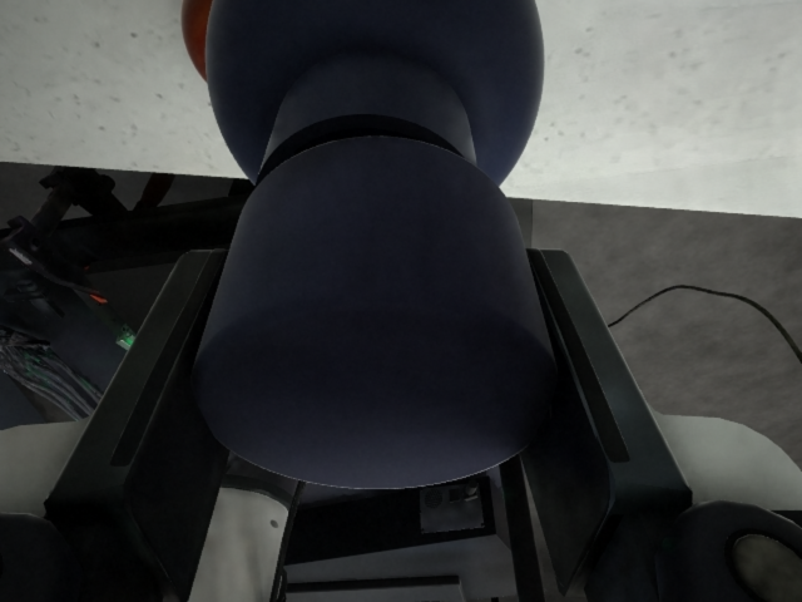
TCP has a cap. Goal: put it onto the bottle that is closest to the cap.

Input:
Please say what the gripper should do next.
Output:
Shift the cap 1.9 mm left and 1.6 mm toward the camera. Then slide it straight on.
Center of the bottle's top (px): (369, 222)
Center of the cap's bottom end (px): (380, 259)
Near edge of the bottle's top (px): (373, 112)
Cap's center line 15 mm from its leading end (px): (378, 336)
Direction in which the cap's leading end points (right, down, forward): [-0.02, -0.74, 0.67]
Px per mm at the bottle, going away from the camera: 5.0
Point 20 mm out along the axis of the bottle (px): (364, 317)
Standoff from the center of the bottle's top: 6.8 mm
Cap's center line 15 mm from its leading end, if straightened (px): (377, 335)
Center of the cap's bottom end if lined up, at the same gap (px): (368, 250)
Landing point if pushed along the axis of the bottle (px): (381, 230)
